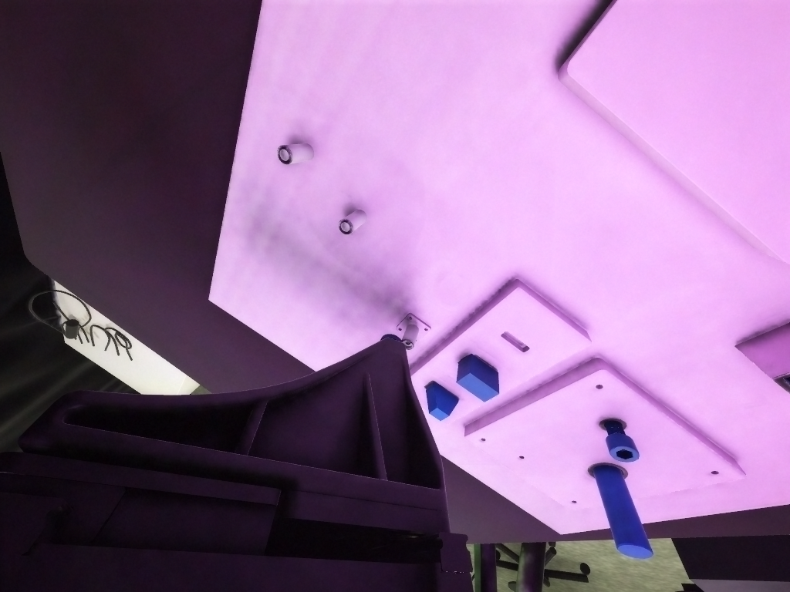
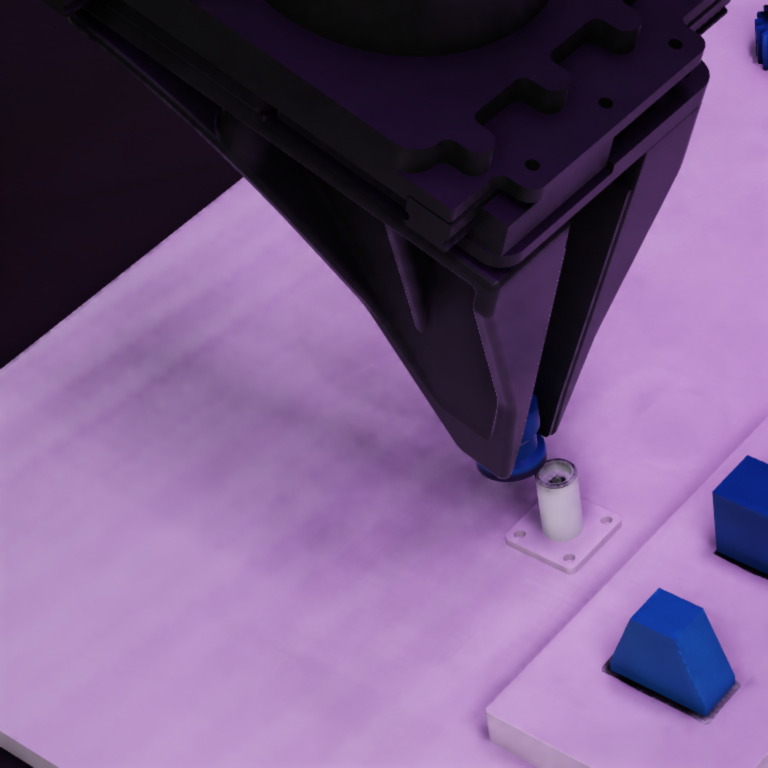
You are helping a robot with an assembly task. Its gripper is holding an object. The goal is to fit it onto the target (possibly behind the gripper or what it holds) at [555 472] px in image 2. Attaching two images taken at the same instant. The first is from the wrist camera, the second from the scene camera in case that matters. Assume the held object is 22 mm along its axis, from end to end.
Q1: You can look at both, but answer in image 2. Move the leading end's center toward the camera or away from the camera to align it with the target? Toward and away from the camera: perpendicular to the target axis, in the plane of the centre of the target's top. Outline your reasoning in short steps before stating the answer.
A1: Image 2: leading end at (511, 459), target at (555, 472)
Image 1: leading end at (392, 342), target at (407, 344)
Let g be the gap along the axis, d the offset away from image 2's camera, and s the offset to the right in image 2
s ≈ -8.3 mm
In image 2 it looks 3.5 mm out along the axis: 0.73 g + 0.69 d + 0.01 s = 3.5
In image 1 it looks 2.1 mm out along the axis: 0.7 g - 0.66 d - 0.29 s = 2.1
Solving: g = 2.2 mm, d = 2.8 mm
Final answer: Toward
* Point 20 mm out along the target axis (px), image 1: (398, 369)
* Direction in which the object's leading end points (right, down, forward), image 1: [0.28, -0.49, 0.82]
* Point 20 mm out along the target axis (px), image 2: (545, 396)
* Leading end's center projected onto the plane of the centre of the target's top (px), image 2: (512, 467)
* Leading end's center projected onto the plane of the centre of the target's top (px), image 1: (393, 340)
